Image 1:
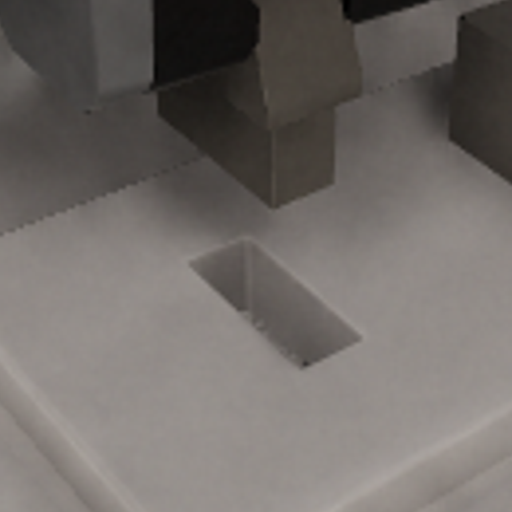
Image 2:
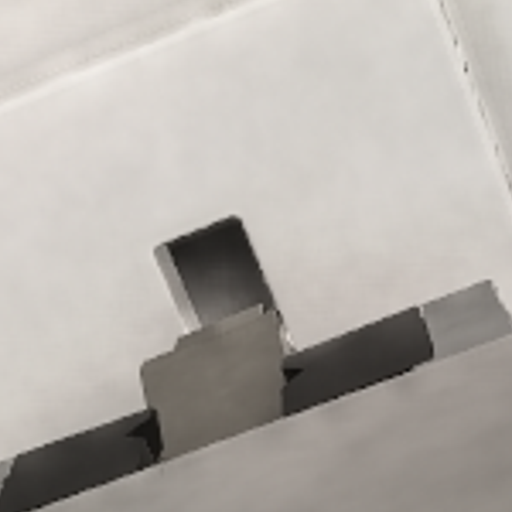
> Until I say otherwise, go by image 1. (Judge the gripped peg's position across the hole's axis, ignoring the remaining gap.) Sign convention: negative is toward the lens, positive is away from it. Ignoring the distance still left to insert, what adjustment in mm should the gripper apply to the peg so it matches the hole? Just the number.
-3
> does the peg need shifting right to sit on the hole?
yes
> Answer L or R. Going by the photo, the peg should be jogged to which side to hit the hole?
R
